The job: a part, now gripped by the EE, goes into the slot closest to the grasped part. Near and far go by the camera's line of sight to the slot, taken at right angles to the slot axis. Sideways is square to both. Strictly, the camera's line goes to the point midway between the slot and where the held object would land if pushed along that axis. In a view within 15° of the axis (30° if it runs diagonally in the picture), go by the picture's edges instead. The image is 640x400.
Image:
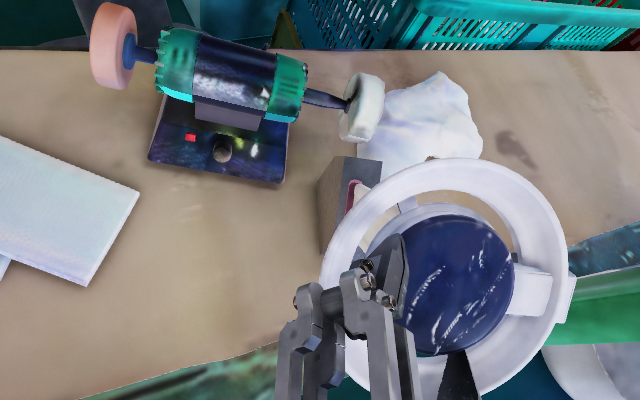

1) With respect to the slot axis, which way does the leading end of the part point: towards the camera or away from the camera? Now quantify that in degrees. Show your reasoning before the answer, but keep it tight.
If it were straight, the part would be seen about 22° from end-on
It's seen about 18° from end-on
Its rear end leans 22 - 18 = 4° towards the camera, so its leading end points away from the camera
So: Away, 4°

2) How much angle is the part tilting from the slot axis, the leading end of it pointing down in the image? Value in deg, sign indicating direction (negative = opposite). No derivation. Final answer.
-6

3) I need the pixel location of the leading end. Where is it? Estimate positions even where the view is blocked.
[356, 209]

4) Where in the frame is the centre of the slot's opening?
[352, 209]

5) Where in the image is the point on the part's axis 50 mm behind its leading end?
[369, 220]

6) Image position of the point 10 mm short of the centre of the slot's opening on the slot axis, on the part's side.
[355, 210]

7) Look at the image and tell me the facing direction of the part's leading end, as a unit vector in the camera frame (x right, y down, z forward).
[-0.14, -0.18, 0.97]

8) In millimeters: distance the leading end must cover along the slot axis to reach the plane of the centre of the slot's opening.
Can't tell exactly from this far: roughly 0 to 31 mm. A closer look would help.

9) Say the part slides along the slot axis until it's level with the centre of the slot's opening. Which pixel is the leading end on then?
[354, 208]

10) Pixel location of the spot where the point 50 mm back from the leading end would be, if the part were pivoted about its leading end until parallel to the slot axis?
[375, 217]
